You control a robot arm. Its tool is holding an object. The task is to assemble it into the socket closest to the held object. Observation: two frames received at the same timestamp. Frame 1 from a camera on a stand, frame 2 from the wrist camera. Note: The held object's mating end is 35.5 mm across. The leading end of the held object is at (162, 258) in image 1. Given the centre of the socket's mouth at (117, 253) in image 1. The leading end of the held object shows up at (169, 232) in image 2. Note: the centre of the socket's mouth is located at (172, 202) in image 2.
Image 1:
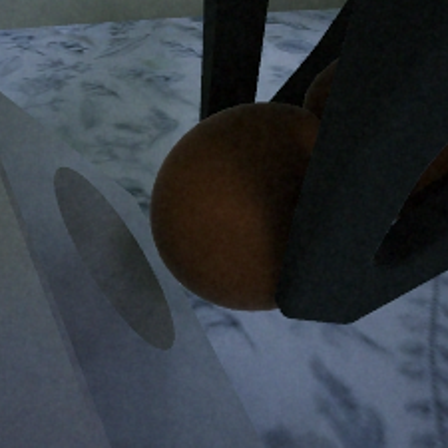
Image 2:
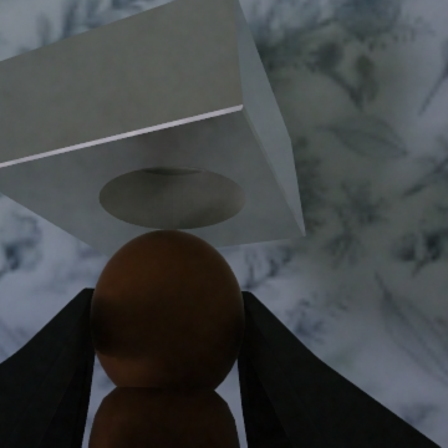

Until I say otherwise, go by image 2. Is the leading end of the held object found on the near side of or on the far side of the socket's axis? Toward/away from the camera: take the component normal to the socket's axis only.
far side
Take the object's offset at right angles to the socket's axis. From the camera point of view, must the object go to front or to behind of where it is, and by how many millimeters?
To front, 6 mm
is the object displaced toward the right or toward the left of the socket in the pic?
toward the left
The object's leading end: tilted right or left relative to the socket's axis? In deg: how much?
right, 0.6 degrees
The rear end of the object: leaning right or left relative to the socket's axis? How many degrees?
left, 0.6 degrees
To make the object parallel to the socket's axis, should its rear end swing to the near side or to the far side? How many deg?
near side, 3.2 degrees
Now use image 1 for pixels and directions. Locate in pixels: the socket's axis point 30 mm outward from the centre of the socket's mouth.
(263, 160)
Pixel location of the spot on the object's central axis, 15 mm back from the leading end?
(235, 217)
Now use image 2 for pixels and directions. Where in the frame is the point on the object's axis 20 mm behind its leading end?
(167, 315)
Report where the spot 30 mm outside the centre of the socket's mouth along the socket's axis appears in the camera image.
(171, 330)
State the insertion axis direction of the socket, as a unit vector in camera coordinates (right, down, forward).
[0.02, -0.85, 0.53]
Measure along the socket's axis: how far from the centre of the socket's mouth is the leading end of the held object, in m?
0.006 m
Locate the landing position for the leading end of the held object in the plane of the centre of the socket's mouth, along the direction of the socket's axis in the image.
(169, 212)
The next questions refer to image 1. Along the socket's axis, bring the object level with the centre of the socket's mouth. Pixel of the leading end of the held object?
(137, 274)
